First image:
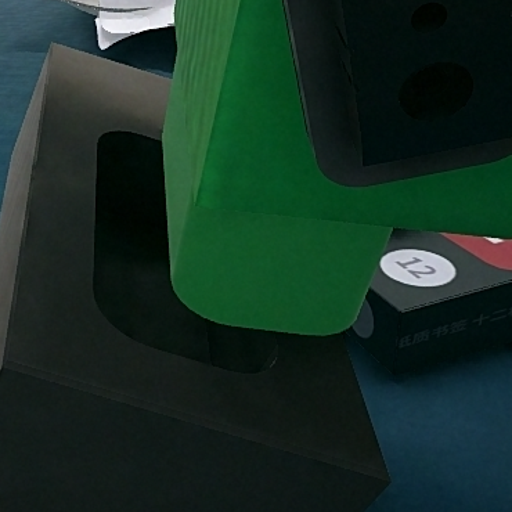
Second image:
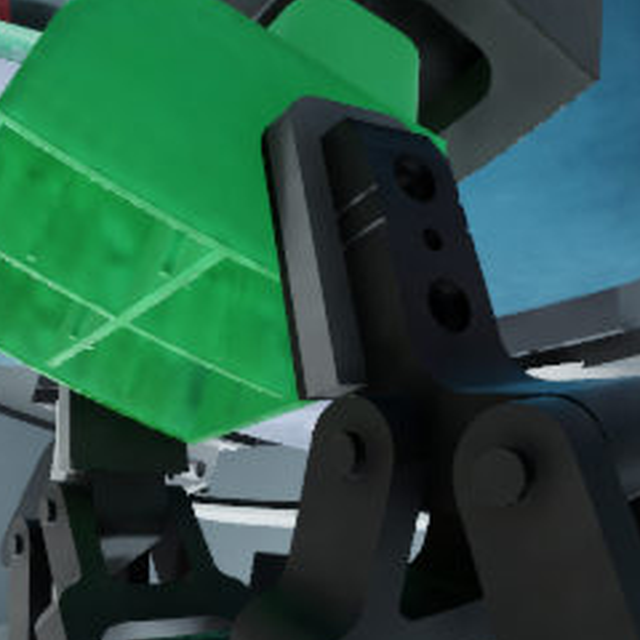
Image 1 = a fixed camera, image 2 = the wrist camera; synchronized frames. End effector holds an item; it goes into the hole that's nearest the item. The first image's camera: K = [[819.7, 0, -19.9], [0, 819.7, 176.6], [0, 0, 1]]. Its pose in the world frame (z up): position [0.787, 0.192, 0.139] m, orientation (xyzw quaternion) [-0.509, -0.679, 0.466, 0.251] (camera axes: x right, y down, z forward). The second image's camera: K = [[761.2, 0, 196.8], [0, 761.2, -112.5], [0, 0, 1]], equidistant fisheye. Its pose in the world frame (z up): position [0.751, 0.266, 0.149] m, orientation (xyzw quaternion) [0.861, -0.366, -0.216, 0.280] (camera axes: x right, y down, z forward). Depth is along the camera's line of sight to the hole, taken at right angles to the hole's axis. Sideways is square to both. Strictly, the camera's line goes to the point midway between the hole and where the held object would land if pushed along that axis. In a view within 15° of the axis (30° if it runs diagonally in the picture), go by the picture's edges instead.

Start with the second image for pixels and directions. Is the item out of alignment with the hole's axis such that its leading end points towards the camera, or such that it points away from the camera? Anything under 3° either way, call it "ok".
ok
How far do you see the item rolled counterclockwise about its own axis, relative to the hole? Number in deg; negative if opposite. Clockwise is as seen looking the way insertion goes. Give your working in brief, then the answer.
Across its leading end, its midline runs from [226, 70] to [340, 140]
Matched to the hole, that would run from [226, 70] to [341, 139]
So it's rolled about 0°
Answer: 0
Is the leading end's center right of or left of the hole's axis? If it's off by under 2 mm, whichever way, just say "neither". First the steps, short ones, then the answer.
Leading end at [285, 106], hole at [353, 114]
Gap along the axis ≈ 4.7 mm
Pushed straight in, it lands at [293, 93]
Its miss has a component of 61.9 px left
Scale that way ≈ 4.95 px/mm
Offset = 61.9 / 4.95 = 12.5 mm
Answer: left
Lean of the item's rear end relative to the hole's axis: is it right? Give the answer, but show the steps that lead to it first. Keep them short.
Leading end at [285, 106]
50 mm back along its center line: [227, 323]
If it were straight, that would be at [158, 287]
The difference has a component of 77.5 px right
At about 6.52 px/mm, that's 77.5 / 6.52 = 11.9 mm
Its rear end leans asin(11.9 / 50) = 14° that way, so its leading end points left
Answer: yes
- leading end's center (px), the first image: [246, 209]
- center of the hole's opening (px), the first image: [176, 231]
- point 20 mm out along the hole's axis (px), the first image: [226, 135]
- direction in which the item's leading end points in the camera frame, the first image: [-0.02, 0.81, 0.58]
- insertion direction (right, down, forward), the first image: [-0.26, 0.79, 0.56]
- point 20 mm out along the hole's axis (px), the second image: [318, 178]
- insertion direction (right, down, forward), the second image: [0.46, -0.35, 0.82]
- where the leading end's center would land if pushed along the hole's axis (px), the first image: [234, 230]
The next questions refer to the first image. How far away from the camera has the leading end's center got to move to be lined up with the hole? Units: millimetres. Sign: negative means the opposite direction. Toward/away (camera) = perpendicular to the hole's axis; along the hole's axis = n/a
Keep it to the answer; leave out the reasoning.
-9.6
